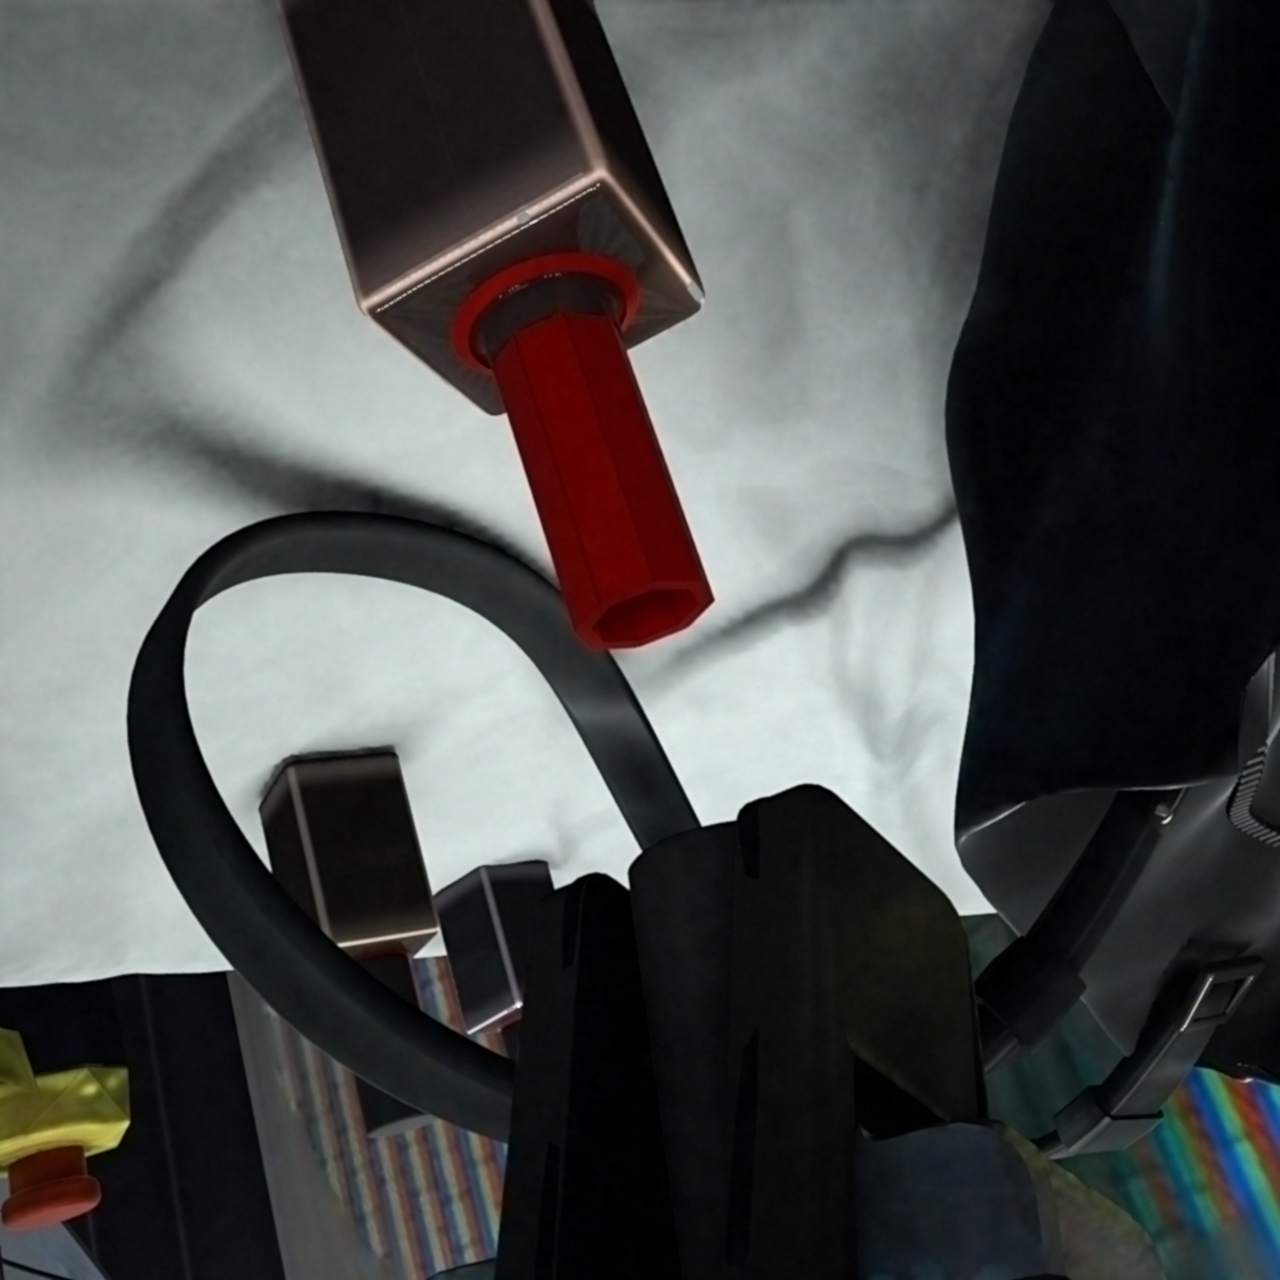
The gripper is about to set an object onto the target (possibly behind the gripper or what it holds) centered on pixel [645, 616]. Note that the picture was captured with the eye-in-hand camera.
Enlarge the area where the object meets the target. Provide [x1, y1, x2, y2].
[490, 520, 990, 1020]
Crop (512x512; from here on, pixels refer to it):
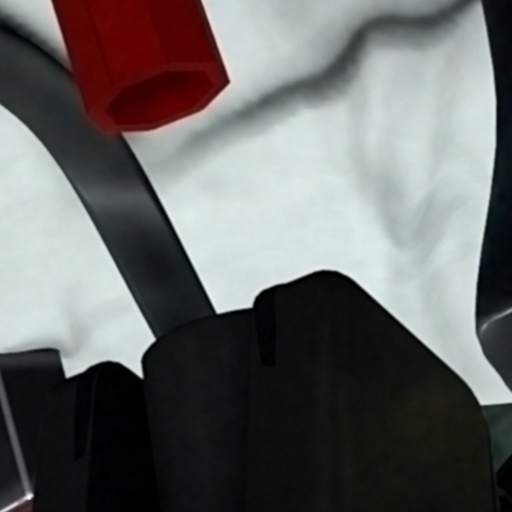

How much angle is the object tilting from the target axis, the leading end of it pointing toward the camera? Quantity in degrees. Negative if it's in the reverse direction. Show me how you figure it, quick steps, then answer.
Leading end at [246, 345]
10 mm back along its center line: [267, 469]
If it were straight, that would be at [287, 467]
The difference has a component of 2.1 px toward the camera
At about 2.31 px/mm, that's 2.1 / 2.31 = 0.9 mm
Its back end leans asin(0.9 / 10) = 5° that way, so its leading end points away from the camera
Final answer: -5

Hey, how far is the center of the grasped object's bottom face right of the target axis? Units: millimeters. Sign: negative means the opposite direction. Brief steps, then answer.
Leading end at [246, 345], target at [159, 98]
Gap along the axis ≈ 22.7 mm
Pushed straight on, it lands at [162, 94]
Its miss has a component of 4.8 px right
Scale that way ≈ 11.84 px/mm
Offset = 4.8 / 11.84 = 0.4 mm
Final answer: 0.4

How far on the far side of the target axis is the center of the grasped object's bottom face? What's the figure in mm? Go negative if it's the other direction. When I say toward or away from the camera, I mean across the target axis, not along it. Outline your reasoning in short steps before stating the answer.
Leading end at [246, 345], target at [159, 98]
Gap along the axis ≈ 22.7 mm
Pushed straight on, it lands at [162, 94]
Its miss has a component of 2.8 px toward the camera
Scale that way ≈ 4.78 px/mm
Offset = 2.8 / 4.78 = 0.6 mm
Final answer: -0.6

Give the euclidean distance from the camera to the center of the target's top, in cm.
13.3 cm

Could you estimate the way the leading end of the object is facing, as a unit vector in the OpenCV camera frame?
[-0.13, -0.87, 0.47]

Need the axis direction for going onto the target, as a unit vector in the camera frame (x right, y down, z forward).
[-0.29, -0.87, 0.39]

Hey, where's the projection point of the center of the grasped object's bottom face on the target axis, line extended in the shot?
[242, 348]

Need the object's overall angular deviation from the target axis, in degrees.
10
